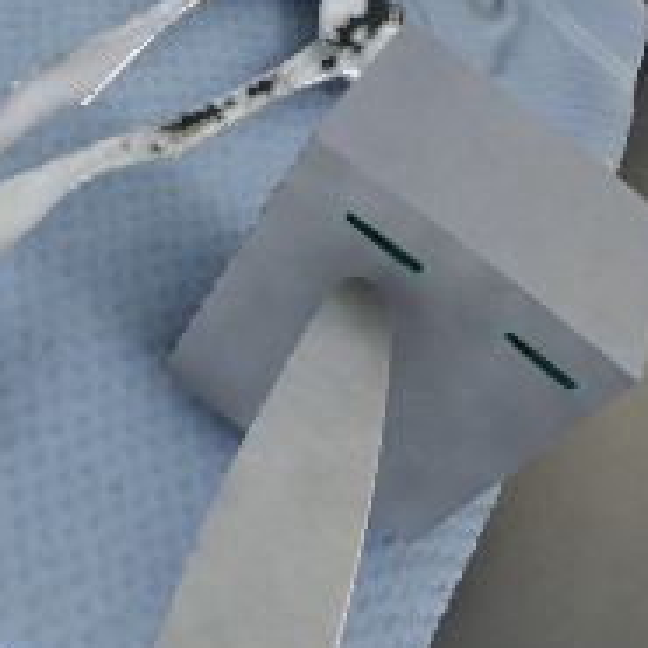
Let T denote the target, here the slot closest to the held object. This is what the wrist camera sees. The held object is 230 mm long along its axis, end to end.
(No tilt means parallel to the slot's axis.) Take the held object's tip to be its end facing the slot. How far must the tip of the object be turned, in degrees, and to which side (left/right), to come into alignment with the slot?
8 degrees, right
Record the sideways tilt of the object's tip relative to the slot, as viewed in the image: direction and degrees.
Left, 8°
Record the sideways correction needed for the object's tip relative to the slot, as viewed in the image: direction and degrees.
Right, 8°
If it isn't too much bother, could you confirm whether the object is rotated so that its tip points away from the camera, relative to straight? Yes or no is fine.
Yes
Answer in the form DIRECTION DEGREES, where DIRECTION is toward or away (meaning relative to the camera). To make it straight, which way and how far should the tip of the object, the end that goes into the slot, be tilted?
toward 9
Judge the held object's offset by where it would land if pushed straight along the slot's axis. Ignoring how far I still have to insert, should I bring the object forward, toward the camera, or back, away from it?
I should bring it forward.
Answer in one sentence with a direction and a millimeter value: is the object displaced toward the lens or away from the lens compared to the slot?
It is displaced 5.3 mm away from the lens.
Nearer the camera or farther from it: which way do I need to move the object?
Nearer the camera.
